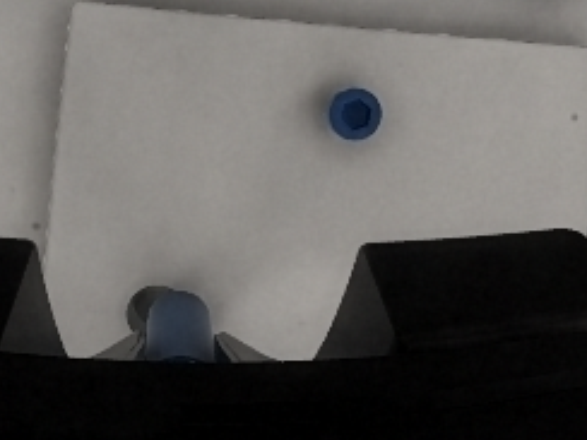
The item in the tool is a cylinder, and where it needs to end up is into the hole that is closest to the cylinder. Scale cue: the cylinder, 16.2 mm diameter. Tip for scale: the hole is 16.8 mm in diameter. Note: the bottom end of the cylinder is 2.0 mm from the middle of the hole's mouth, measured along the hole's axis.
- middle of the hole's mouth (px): (157, 315)
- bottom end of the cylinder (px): (179, 318)
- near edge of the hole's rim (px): (165, 286)
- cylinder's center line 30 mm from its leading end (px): (179, 358)
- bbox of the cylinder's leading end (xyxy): [148, 290, 210, 346]
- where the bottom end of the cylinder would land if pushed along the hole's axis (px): (179, 316)
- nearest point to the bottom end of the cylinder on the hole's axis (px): (157, 317)
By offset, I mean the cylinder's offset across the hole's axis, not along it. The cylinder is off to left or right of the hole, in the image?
Right
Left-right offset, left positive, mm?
-5.6 mm
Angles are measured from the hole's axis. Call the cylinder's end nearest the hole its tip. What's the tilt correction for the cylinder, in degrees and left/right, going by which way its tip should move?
4° right
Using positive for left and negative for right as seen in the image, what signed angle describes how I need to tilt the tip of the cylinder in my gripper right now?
-4°
